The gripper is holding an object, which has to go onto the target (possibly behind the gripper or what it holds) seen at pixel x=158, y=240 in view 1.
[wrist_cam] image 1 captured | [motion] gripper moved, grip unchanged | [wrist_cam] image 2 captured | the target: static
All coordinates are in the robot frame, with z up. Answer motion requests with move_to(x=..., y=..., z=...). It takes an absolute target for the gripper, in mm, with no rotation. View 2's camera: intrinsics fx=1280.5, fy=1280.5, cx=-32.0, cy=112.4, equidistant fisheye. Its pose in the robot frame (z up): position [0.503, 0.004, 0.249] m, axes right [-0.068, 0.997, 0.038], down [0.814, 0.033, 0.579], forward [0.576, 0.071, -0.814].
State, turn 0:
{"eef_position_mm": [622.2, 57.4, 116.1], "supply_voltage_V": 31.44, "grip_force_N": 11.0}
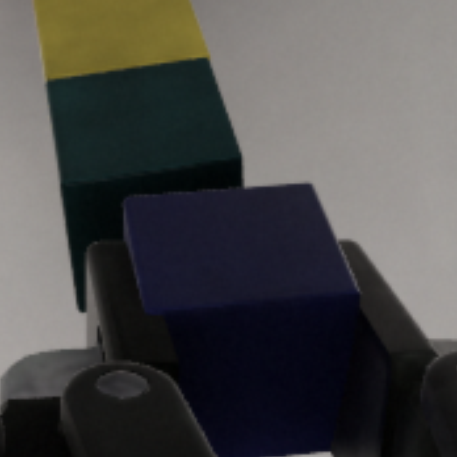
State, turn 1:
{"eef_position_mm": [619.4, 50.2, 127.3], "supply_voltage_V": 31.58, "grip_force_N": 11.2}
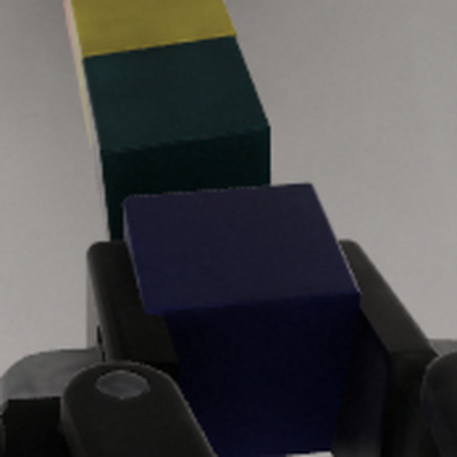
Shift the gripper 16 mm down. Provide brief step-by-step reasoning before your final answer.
Now at [619.4, 50.2, 127.3]
Move by [0.0, 0.0, -16.0]
x: 619.4 + 0.0 = 619.4
y: 50.2 + 0.0 = 50.2
z: 127.3 - 16.0 = 111.3
So: move_to(x=619.4, y=50.2, z=111.3)
